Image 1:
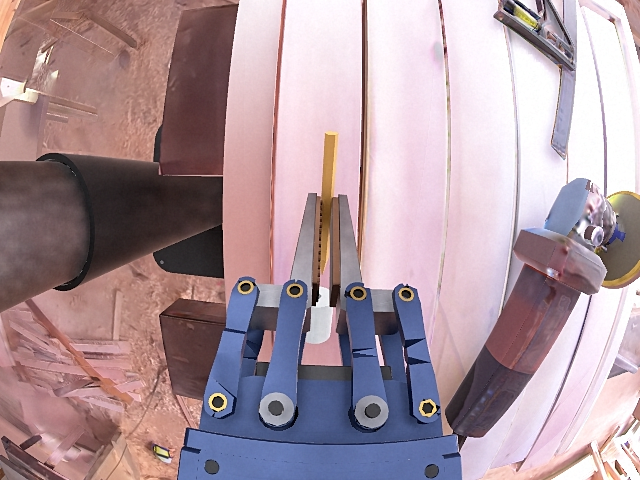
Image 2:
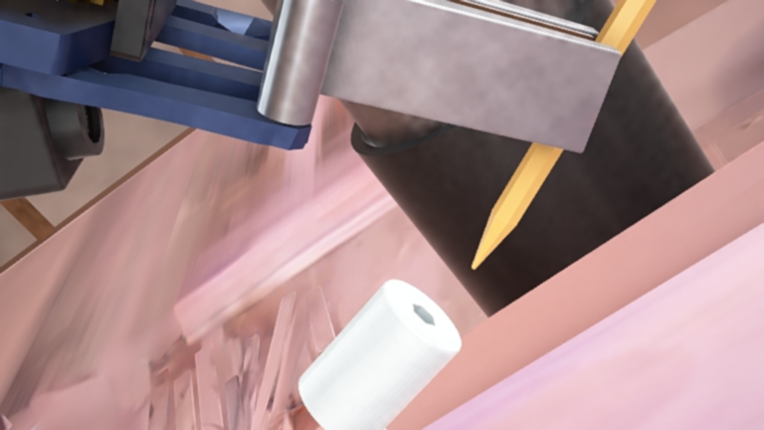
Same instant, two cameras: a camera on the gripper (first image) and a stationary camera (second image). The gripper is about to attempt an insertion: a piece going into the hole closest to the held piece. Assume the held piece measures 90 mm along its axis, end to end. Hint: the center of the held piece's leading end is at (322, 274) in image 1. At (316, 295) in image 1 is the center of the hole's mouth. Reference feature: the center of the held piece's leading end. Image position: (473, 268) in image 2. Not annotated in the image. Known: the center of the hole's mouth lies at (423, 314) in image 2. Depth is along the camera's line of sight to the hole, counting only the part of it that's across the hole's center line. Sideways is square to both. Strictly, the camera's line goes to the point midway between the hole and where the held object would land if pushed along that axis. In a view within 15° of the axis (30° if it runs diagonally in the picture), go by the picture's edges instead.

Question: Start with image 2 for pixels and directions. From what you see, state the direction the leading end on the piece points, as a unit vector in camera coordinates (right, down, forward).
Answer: [-0.46, 0.82, 0.35]

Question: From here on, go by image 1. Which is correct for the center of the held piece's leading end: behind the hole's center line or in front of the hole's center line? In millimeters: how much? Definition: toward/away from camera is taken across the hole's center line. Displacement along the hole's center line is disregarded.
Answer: 0.1 mm in front

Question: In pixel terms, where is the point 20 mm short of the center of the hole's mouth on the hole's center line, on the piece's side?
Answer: (317, 270)

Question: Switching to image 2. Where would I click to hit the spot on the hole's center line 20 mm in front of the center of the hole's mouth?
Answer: (479, 254)

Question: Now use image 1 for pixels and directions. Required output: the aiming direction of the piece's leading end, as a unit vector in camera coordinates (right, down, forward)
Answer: [-0.05, 0.80, 0.60]

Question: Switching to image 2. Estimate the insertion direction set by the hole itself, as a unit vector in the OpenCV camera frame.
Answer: [-0.63, 0.72, 0.30]

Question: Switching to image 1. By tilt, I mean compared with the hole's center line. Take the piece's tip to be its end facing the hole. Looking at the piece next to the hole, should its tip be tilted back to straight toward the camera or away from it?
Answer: Its tip should be tilted back toward the camera.

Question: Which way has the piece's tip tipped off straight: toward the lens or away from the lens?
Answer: Away from the lens, by 12°.

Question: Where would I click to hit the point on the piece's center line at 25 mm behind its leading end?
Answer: (324, 243)

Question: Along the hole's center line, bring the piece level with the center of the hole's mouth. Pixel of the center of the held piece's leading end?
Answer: (320, 296)

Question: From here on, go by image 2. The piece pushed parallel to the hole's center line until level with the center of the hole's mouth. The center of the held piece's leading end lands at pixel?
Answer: (424, 320)
